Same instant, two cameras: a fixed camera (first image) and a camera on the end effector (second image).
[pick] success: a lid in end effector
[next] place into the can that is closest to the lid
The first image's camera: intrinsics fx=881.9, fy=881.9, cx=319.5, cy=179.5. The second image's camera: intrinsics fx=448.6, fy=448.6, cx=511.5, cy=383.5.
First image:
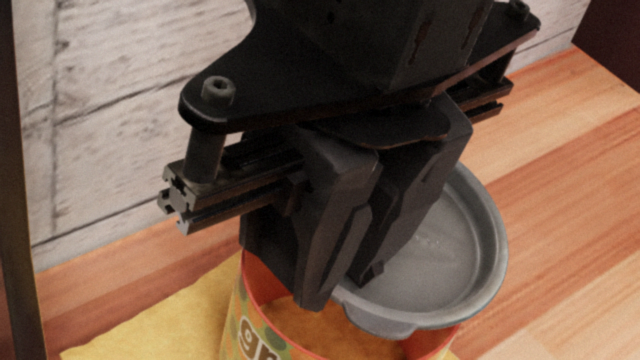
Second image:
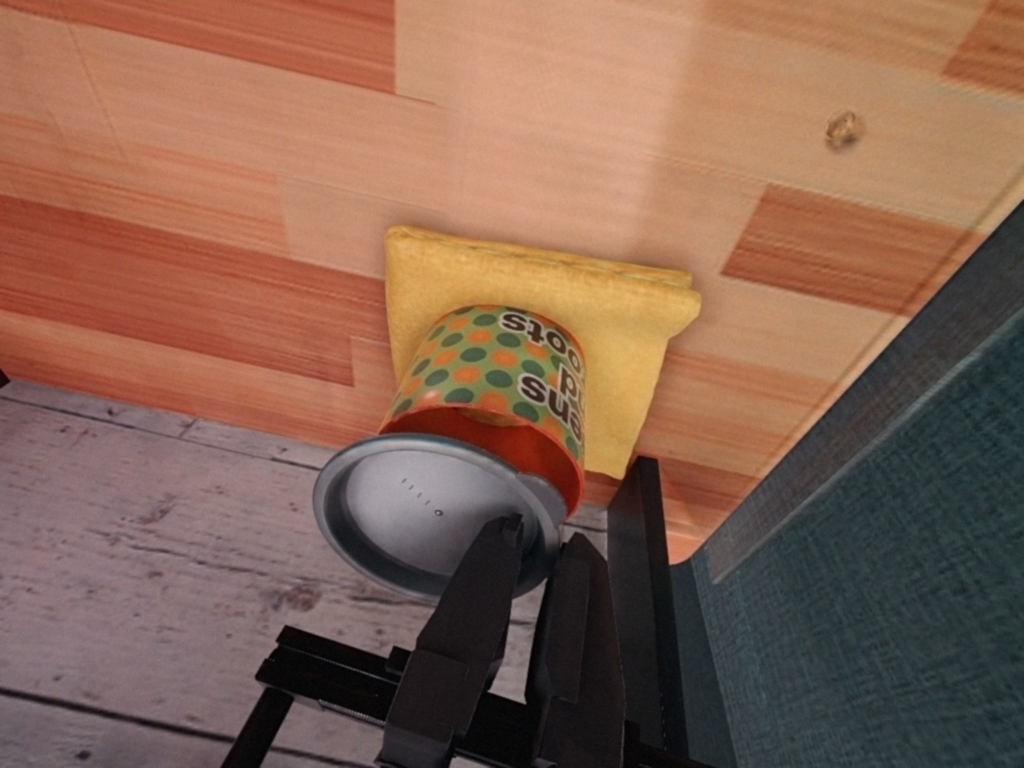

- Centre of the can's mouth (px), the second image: (475, 482)
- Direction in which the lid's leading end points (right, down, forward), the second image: [0.13, -0.55, 0.83]
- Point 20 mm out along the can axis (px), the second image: (460, 543)

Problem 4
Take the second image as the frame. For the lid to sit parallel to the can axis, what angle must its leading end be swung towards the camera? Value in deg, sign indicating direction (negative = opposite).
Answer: +8

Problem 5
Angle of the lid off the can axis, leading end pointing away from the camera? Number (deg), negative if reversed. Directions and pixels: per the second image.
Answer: +8

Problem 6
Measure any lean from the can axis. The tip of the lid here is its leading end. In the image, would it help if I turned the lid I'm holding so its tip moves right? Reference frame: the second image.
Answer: No
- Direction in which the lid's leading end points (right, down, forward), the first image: [-0.30, 0.61, 0.73]
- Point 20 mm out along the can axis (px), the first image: (373, 223)
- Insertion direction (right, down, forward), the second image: [0.14, -0.65, 0.74]
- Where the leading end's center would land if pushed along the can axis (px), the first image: (374, 260)
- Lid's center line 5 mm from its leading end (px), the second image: (435, 529)
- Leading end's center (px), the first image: (385, 230)
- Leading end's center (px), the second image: (440, 514)
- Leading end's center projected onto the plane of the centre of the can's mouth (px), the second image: (451, 477)

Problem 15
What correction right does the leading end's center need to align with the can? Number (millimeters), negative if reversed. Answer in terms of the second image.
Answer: +7

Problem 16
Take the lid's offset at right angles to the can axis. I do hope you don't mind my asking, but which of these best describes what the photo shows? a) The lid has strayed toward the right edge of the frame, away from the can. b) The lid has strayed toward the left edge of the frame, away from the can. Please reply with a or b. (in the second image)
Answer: b
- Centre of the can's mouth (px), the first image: (355, 271)

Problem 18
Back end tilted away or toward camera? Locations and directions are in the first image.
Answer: toward

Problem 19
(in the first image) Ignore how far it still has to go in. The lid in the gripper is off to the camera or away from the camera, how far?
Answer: Away from the camera, 6 mm.

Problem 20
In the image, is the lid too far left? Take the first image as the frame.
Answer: No
